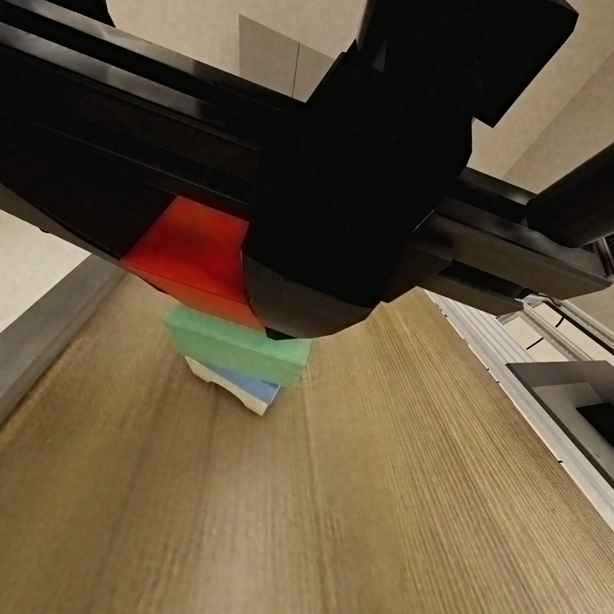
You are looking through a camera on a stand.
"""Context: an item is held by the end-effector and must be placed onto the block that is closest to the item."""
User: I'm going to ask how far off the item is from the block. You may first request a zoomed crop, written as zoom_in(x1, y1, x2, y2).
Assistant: zoom_in(40, 100, 370, 430)
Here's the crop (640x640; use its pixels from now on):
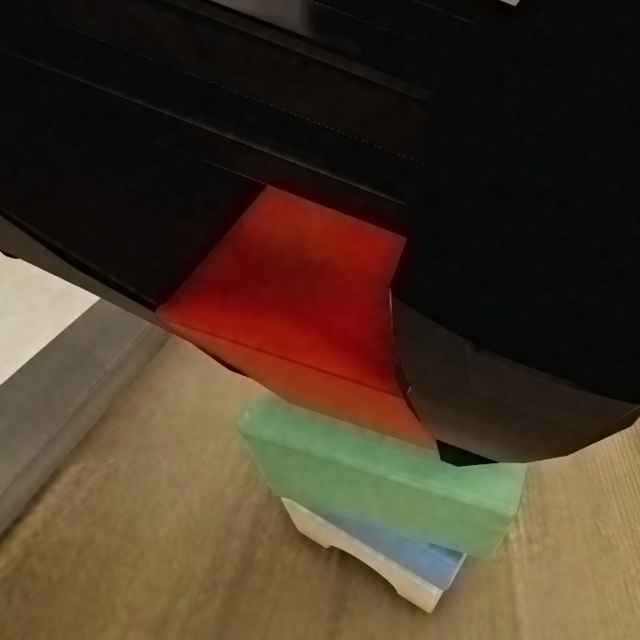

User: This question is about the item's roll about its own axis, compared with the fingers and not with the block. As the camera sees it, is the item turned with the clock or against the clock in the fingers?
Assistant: against

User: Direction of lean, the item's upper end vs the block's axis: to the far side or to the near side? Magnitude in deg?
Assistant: 21° to the near side

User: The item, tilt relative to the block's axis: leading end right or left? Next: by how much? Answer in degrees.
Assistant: 10° right

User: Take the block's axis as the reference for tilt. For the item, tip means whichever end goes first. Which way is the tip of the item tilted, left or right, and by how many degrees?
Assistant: Right, 10 degrees

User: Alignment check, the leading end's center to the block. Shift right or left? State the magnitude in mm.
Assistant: 2.0 mm right

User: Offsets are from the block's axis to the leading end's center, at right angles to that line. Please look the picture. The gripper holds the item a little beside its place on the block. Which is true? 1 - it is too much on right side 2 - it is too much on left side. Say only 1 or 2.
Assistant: 2

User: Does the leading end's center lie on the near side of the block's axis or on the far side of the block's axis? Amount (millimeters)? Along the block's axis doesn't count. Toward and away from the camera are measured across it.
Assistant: 1.9 mm to the far side

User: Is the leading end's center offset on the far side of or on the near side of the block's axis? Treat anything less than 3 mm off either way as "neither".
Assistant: neither
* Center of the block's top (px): [408, 416]
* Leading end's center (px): [398, 361]
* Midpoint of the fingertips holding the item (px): [391, 354]
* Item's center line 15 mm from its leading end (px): [380, 319]
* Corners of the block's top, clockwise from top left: [229, 423], [321, 337], [541, 411], [518, 516]
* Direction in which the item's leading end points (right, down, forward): [-0.13, 0.32, 0.94]
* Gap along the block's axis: 14.8 mm
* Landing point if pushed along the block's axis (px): [398, 409]
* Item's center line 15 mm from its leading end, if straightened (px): [398, 294]
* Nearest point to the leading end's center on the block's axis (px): [409, 369]
